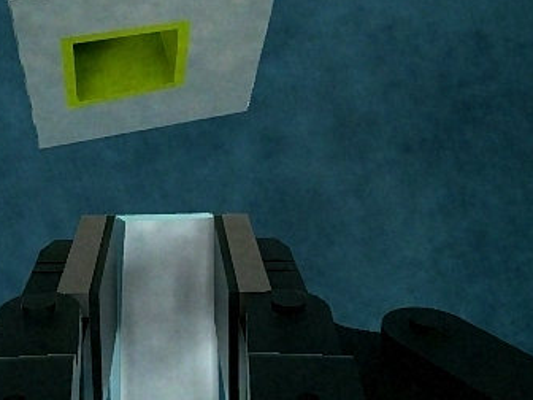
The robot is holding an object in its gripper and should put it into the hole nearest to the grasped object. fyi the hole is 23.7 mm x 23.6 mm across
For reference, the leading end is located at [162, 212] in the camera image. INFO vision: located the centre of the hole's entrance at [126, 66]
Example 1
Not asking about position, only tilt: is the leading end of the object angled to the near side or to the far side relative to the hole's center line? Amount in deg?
near side, 20°
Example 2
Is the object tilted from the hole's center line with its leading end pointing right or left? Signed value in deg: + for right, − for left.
12
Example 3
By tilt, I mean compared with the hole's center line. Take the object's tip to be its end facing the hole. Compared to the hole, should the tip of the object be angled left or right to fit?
Left.
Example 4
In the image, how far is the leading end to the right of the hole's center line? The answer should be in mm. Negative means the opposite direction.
0
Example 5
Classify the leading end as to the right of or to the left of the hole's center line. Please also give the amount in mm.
0 mm
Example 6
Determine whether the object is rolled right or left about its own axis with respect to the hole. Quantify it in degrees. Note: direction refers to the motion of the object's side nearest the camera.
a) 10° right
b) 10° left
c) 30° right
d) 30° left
a
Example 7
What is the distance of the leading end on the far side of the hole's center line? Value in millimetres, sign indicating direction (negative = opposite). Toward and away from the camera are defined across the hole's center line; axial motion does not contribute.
0
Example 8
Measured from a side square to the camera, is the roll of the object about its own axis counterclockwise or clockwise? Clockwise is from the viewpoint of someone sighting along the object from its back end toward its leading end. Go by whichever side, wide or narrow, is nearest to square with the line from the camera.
clockwise
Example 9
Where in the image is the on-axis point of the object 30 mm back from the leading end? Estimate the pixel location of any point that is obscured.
[168, 366]
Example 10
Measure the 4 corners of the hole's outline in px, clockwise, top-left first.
[71, 44], [179, 26], [174, 84], [77, 102]
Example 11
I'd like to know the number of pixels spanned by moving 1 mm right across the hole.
4.4
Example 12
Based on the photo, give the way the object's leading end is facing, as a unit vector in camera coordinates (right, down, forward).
[-0.04, -0.98, 0.18]
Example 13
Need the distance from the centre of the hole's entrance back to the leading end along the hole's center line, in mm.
36 mm
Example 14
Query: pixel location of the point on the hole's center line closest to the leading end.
[162, 211]
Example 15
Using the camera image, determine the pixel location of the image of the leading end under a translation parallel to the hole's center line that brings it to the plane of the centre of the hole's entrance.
[126, 66]
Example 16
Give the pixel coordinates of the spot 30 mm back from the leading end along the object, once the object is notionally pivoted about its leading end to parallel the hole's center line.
[198, 360]
